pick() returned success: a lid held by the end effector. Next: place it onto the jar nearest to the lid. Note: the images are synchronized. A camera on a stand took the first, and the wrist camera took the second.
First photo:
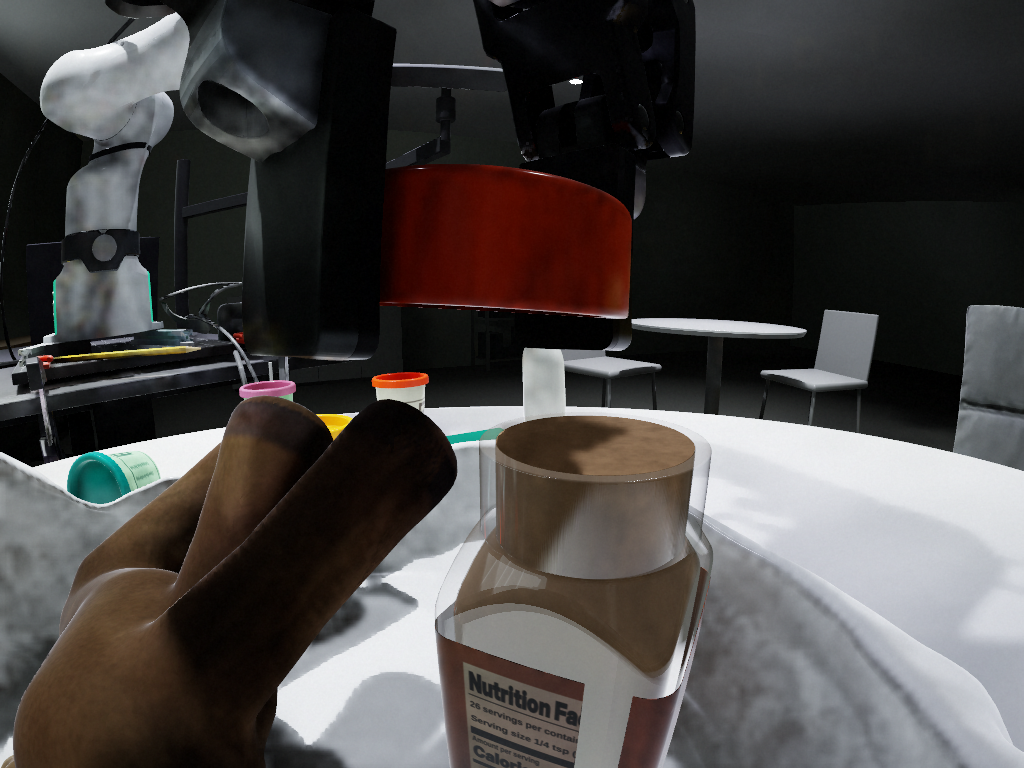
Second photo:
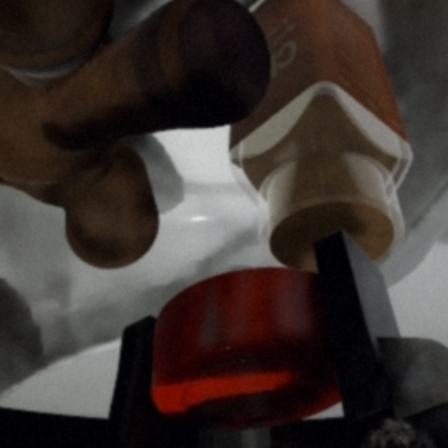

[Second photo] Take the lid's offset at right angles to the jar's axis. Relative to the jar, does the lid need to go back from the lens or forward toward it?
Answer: Back from the lens, 2 mm.
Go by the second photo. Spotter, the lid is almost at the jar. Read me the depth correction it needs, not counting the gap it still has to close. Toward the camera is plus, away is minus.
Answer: -2 mm
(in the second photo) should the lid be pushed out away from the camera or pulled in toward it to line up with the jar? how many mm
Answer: pushed out away from the camera, 2 mm
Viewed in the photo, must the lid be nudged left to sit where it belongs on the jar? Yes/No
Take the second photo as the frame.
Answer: No
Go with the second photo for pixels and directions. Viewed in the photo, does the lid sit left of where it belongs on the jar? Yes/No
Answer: Yes
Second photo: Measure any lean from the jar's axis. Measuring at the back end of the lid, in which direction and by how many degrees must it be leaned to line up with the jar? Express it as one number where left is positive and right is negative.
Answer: +4.5°
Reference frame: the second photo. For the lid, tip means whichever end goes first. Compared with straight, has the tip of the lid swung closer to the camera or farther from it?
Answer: farther
